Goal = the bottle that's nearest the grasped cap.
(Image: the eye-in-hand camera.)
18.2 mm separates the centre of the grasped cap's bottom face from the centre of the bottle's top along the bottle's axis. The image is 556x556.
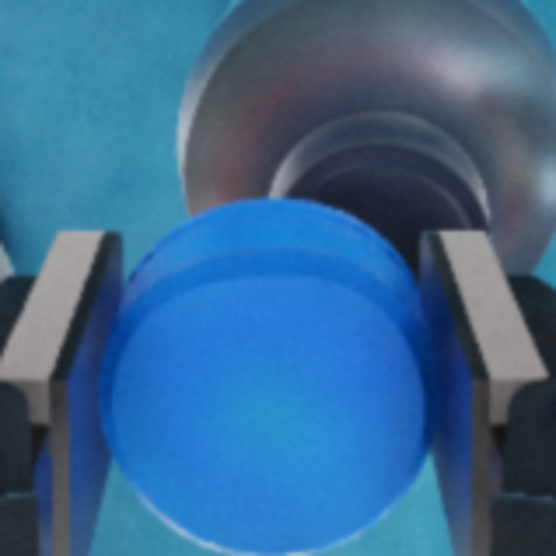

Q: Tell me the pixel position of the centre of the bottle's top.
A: (381,259)
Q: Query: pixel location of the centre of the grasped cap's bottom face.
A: (270,340)
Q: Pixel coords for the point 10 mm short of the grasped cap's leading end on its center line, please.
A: (271,385)
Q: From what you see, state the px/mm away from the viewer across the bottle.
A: 7.9
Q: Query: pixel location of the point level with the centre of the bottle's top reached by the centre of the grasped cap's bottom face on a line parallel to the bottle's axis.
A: (277,273)
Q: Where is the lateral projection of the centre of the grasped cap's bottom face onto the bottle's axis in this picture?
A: (386,325)
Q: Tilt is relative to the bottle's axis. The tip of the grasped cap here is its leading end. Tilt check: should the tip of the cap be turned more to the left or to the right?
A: right
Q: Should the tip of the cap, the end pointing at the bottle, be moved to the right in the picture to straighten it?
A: Yes
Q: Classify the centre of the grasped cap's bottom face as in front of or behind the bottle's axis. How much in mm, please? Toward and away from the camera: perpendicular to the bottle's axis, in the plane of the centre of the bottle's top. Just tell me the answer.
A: 2.2 mm behind
